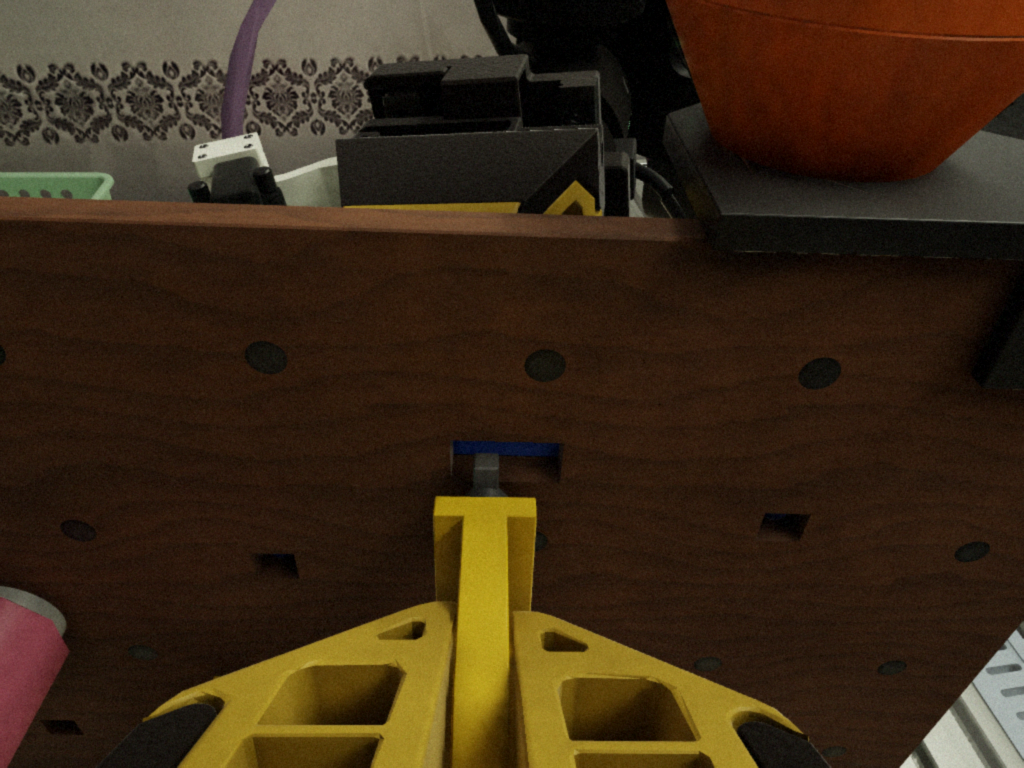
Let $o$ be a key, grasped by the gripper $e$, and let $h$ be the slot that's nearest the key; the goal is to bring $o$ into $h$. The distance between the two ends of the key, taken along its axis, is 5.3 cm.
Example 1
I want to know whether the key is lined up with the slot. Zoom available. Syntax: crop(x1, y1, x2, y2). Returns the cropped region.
crop(290, 270, 770, 750)
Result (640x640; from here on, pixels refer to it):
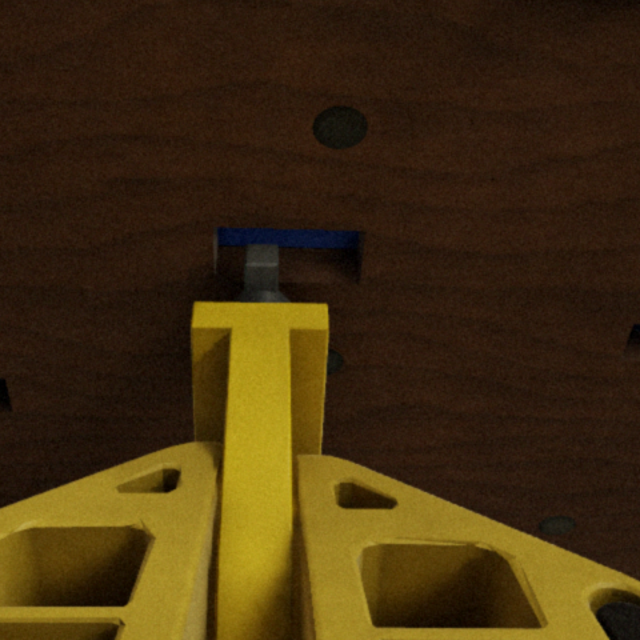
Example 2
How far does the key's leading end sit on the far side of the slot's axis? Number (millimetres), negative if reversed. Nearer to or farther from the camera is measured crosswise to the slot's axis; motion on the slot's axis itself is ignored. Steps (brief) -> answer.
Leading end at (261, 294), slot at (288, 255)
Gap along the axis ≈ 1.5 mm
Pushed straight in, it lands at (261, 285)
Its miss has a component of 29.7 px further from the camera
Scale that way ≈ 5.64 px/mm
Offset = 29.7 / 5.64 = 5.3 mm
=> 5.3
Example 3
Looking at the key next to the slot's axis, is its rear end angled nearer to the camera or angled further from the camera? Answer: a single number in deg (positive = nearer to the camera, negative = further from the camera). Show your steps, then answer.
Leading end at (261, 294)
30 mm back along its center line: (256, 498)
If it were straight, that would be at (252, 519)
The difference has a component of 19.1 px nearer to the camera
At about 5.46 px/mm, that's 19.1 / 5.46 = 3.5 mm
Its rear end leans asin(3.5 / 30) = 7° that way, so its leading end points further from the camera
=> 7
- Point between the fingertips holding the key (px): (256, 503)
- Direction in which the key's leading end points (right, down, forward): [-0.02, -0.54, 0.84]
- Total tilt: 7°
